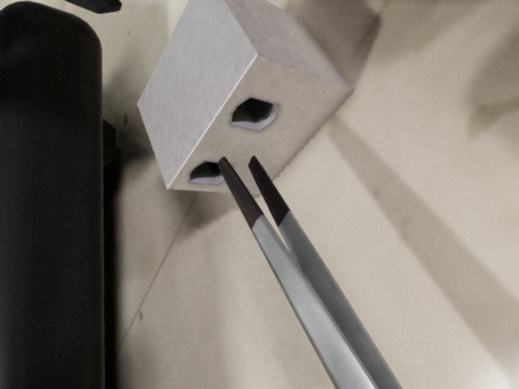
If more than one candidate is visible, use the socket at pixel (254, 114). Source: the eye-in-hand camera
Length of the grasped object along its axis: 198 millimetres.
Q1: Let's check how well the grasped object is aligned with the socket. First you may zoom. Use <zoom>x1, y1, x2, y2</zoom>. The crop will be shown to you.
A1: <zoom>100, 60, 340, 300</zoom>
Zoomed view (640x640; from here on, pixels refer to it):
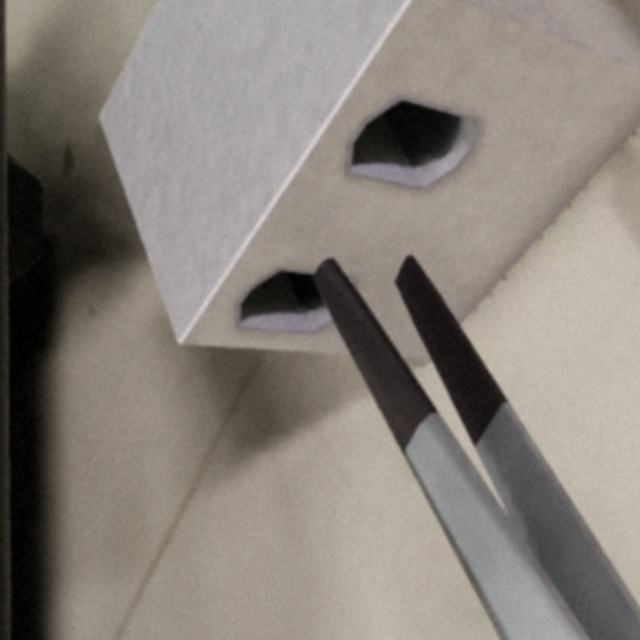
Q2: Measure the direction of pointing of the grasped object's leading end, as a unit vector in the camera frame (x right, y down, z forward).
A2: [-0.43, -0.73, 0.53]
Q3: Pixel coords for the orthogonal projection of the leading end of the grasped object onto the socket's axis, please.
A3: (447, 208)
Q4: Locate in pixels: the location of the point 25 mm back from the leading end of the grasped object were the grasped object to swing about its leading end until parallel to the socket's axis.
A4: (433, 411)
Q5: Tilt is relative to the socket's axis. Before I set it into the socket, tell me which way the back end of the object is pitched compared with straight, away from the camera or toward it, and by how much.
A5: Toward the camera by 4°
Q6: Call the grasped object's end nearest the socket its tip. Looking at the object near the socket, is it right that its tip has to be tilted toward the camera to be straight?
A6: Yes
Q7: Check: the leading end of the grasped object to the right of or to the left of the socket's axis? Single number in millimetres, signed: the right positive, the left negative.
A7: -14
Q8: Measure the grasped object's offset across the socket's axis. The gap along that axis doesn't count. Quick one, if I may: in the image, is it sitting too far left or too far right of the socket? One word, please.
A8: left
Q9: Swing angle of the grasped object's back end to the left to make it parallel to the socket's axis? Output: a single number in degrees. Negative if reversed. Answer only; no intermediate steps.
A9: 4
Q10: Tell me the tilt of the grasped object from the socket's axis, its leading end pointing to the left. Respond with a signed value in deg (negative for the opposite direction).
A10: 4
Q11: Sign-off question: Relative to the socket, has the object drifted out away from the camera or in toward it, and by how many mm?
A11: Out away from the camera, 4 mm
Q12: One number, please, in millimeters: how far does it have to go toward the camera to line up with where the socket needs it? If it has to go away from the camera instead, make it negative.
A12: +4 mm
